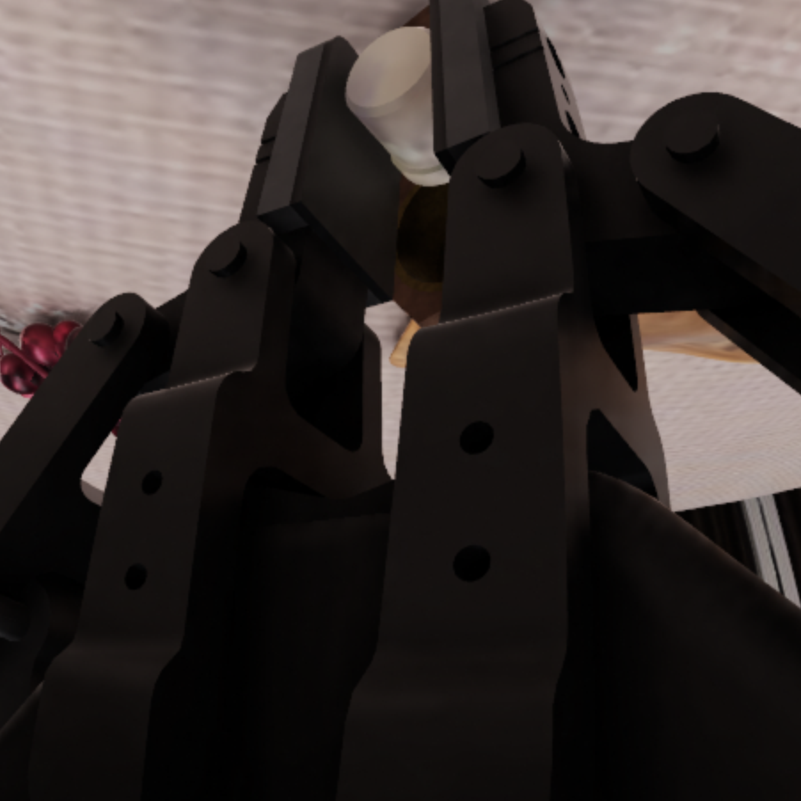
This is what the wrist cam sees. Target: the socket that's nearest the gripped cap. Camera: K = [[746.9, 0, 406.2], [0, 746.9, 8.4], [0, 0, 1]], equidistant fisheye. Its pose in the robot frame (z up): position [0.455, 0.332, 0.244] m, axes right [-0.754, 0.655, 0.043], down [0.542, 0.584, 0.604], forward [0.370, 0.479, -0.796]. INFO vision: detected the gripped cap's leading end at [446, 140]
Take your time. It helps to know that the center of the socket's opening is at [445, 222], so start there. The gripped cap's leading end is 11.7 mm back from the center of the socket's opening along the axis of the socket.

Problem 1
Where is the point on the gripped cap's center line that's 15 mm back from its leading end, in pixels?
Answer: [400, 80]

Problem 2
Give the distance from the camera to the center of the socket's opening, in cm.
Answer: 12.7 cm

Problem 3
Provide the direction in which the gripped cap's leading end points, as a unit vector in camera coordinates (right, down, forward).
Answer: [0.48, 0.69, 0.55]

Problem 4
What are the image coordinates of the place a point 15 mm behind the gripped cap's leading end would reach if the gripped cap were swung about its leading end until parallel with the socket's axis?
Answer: [382, 89]

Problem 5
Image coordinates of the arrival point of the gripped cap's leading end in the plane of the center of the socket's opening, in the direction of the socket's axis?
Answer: [490, 173]

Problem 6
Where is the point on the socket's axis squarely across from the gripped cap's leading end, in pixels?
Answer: [399, 191]

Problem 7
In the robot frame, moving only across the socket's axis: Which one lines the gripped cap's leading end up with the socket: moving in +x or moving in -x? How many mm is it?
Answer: +x, 10 mm

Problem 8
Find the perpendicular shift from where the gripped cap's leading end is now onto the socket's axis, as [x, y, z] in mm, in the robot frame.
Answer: [10.2, 0.0, 4.7]

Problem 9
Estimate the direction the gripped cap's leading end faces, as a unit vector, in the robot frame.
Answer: [0.22, 0.98, 0.00]

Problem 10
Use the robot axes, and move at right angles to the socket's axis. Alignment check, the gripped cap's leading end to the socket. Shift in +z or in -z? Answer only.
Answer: +z

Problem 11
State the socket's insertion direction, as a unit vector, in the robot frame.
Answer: [0.00, 1.00, 0.00]

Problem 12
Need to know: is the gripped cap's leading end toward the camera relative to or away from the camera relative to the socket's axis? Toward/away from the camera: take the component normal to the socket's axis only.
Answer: Toward

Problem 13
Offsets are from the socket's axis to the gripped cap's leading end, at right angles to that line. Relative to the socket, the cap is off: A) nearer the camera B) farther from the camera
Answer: A

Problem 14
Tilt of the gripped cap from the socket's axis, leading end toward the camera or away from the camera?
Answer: Away

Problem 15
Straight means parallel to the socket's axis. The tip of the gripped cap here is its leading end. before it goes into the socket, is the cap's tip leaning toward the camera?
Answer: no

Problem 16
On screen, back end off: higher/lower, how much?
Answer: Higher, 10°

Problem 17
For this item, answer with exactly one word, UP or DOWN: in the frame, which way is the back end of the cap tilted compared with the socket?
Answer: UP

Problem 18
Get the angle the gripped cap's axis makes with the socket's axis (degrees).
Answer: 12°
